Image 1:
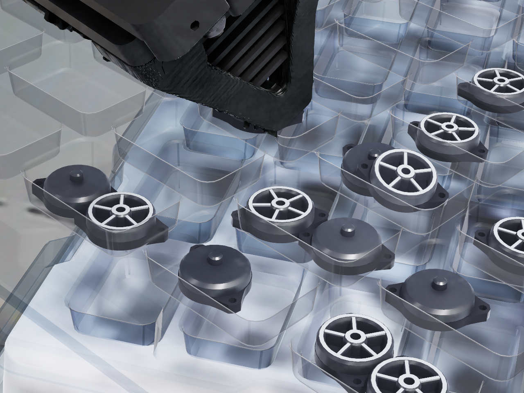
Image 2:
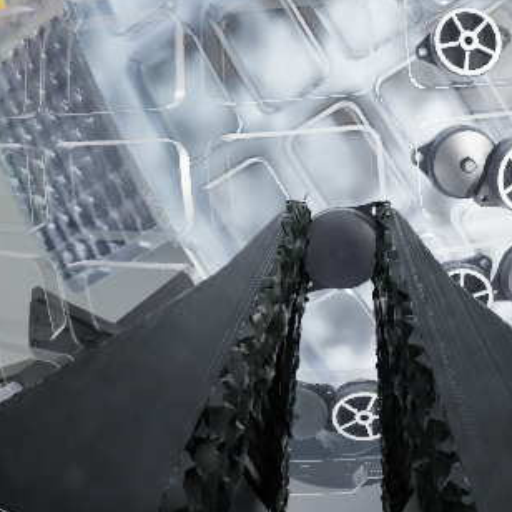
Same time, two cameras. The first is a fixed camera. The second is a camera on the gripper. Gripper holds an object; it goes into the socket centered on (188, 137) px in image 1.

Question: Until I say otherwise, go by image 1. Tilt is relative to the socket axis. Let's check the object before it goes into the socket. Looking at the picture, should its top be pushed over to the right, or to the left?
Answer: Left

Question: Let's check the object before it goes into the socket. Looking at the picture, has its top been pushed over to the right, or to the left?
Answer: Right

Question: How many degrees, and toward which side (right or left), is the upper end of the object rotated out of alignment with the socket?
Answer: 2° to the right

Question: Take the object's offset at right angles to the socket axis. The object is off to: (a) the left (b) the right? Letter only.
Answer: b

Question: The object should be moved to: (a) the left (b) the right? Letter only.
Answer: a

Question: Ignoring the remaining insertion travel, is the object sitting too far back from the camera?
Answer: Yes.
